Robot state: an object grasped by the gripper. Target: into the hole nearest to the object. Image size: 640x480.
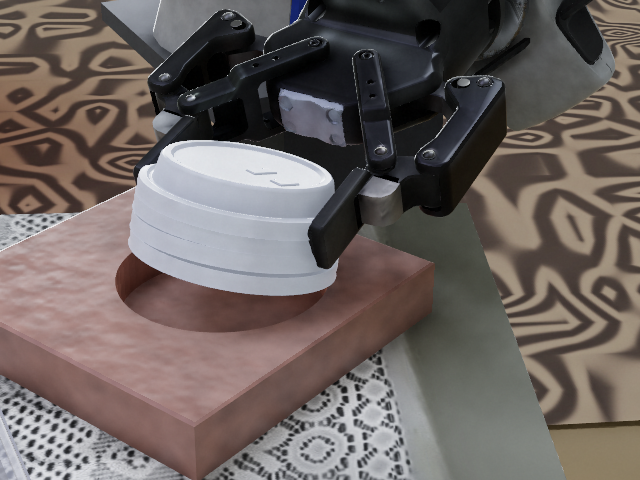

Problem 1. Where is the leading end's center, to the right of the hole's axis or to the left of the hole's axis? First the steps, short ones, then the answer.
Leading end at [232, 258], hole at [223, 275]
Gap along the axis ≈ 10.5 mm
Pushed straight in, it lands at [233, 281]
Its miss has a component of 10.2 px to the right
Scale that way ≈ 2.51 px/mm
Offset = 10.2 / 2.51 = 4.1 mm
=> Right
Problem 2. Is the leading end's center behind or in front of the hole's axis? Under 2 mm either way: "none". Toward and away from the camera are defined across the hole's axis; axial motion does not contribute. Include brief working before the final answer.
Leading end at [232, 258], hole at [223, 275]
Gap along the axis ≈ 10.5 mm
Pushed straight in, it lands at [233, 281]
Its miss has a component of 6.7 px toward the viewer
Scale that way ≈ 1.25 px/mm
Offset = 6.7 / 1.25 = 5.4 mm
=> In front
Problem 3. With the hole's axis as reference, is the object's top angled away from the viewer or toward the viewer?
Away
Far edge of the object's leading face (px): [227, 228]
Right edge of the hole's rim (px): [329, 271]
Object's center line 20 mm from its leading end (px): [241, 209]
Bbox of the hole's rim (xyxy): [115, 225, 329, 332]
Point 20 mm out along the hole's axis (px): [221, 230]
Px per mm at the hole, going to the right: 2.5
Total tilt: 16°
